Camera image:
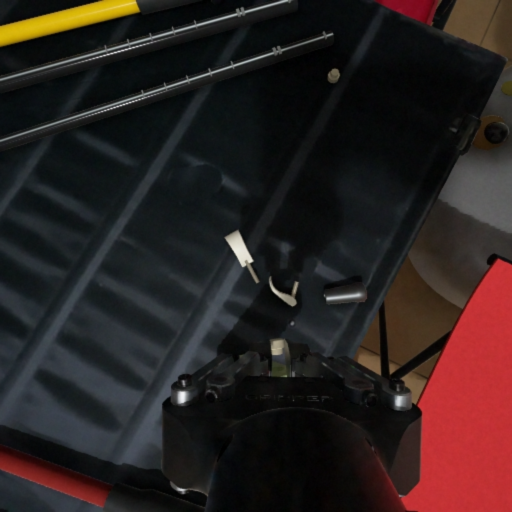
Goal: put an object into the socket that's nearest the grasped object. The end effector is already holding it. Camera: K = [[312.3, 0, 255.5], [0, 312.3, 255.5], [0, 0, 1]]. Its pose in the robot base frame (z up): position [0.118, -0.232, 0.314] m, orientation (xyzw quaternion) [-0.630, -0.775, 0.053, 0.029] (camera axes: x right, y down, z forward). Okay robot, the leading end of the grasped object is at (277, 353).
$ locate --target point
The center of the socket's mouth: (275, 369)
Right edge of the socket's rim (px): (284, 368)
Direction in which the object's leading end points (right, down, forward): [0.11, 0.98, -0.15]
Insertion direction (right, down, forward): [0.12, 0.99, -0.12]
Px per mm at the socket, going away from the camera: 0.3
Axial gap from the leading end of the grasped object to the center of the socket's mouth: 12.3 mm
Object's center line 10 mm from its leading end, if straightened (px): (275, 339)
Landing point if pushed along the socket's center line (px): (279, 371)
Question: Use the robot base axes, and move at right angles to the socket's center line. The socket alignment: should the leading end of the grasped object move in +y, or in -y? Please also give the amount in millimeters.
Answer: -y, 2.3 mm
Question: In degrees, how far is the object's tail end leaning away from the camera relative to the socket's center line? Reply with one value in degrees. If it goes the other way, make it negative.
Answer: 2
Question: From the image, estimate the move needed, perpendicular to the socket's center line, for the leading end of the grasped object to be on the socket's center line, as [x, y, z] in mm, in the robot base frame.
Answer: [0.8, -2.3, -8.2]
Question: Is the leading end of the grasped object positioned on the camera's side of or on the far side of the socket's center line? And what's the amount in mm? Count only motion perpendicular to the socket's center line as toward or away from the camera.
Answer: Unclear from this view: probably between 15.0 mm to the camera's side and 2.0 mm to the camera's side. A closer look or another angle would help.
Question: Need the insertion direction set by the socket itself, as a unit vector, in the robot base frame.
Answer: [0.95, 0.32, 0.00]
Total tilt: 2 deg
